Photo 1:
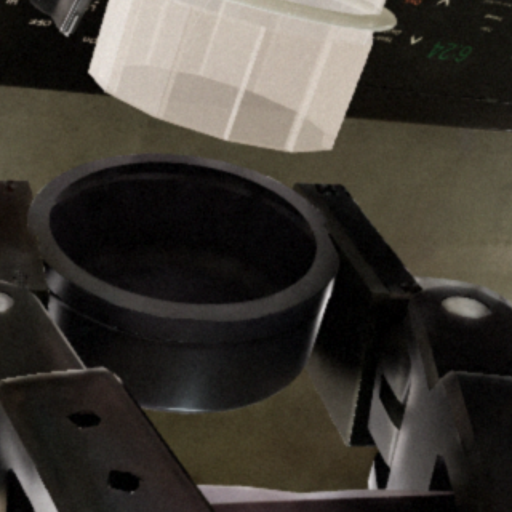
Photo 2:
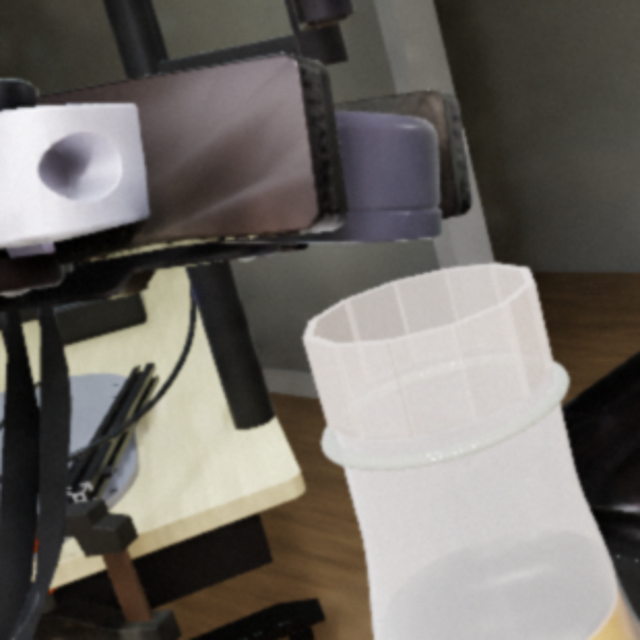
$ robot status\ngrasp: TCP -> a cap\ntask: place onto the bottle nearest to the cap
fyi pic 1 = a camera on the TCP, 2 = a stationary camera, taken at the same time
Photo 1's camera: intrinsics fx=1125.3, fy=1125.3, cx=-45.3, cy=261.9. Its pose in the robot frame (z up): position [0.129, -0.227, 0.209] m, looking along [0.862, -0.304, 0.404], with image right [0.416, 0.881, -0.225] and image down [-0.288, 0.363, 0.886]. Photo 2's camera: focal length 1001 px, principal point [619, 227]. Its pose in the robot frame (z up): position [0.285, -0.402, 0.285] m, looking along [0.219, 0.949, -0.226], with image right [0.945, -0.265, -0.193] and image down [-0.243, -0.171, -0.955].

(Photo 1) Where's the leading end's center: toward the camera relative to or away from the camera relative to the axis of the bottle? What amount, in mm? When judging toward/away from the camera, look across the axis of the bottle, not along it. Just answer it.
toward, 14.6 mm
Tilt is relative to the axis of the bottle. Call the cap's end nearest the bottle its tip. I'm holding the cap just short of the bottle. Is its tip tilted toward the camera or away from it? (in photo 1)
Toward the camera.
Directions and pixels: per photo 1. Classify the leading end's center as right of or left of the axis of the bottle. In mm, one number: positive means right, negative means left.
+1.5
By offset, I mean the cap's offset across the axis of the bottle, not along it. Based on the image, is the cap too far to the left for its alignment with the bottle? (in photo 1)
No
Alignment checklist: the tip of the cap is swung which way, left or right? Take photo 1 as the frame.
left
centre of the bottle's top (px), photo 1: [211, 103]
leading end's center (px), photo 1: [181, 225]
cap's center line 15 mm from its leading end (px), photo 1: [168, 314]
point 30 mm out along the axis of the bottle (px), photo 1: [148, 290]
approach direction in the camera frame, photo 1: [0.23, -0.89, -0.40]
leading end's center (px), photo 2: [303, 234]
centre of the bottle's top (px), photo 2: [420, 301]
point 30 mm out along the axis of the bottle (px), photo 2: [371, 108]
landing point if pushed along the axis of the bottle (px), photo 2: [326, 319]
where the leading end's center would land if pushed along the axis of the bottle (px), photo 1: [213, 130]
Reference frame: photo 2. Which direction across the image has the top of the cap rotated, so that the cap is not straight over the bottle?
Right
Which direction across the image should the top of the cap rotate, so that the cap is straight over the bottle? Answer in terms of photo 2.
Left
